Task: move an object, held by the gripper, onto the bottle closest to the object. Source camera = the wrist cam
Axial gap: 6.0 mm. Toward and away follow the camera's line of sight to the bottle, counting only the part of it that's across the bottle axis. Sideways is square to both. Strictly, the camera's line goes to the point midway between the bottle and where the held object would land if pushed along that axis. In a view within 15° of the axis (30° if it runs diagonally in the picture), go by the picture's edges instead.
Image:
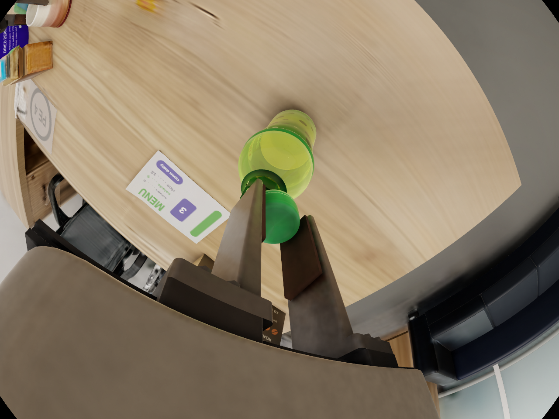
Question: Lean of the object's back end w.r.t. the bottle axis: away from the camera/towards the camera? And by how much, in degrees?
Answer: 5° towards

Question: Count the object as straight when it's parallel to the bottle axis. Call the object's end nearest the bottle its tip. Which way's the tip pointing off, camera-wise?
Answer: Away from the camera.

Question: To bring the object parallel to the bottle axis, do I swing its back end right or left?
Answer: left

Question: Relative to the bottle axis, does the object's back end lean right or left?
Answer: right

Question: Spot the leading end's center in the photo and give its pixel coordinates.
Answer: (273, 210)

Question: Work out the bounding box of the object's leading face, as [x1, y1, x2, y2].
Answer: [249, 189, 296, 229]

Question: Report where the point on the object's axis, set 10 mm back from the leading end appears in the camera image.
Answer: (273, 220)

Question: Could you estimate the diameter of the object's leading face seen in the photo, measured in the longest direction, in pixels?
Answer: 48

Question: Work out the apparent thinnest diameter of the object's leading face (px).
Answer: 40

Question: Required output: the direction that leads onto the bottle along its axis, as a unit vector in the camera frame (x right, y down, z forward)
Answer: [0.16, -0.53, 0.83]

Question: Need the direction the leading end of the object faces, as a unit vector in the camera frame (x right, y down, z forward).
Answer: [-0.06, -0.53, 0.85]

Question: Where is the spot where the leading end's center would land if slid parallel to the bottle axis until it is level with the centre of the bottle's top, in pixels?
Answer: (274, 205)

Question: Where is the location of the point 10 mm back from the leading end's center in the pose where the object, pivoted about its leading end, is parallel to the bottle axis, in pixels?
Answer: (269, 220)

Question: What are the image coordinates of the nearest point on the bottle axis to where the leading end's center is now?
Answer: (256, 205)
